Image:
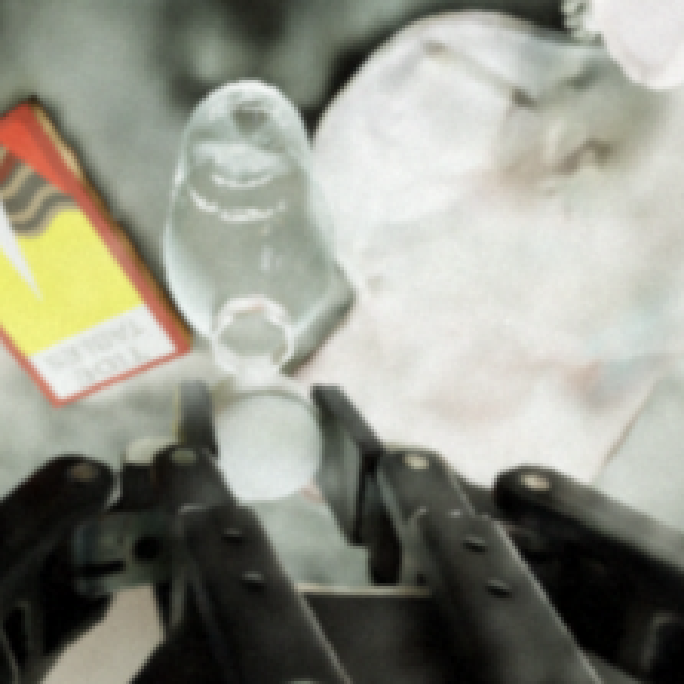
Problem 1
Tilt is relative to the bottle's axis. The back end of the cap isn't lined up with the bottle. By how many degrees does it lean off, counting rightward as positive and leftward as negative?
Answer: +9.3°

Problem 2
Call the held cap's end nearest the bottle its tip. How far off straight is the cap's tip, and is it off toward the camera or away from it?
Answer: 15.0°, away from the camera

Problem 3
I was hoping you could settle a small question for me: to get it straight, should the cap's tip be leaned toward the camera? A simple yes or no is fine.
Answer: Yes

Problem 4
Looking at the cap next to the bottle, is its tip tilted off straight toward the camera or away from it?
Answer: Its tip is tilted off away from the camera.
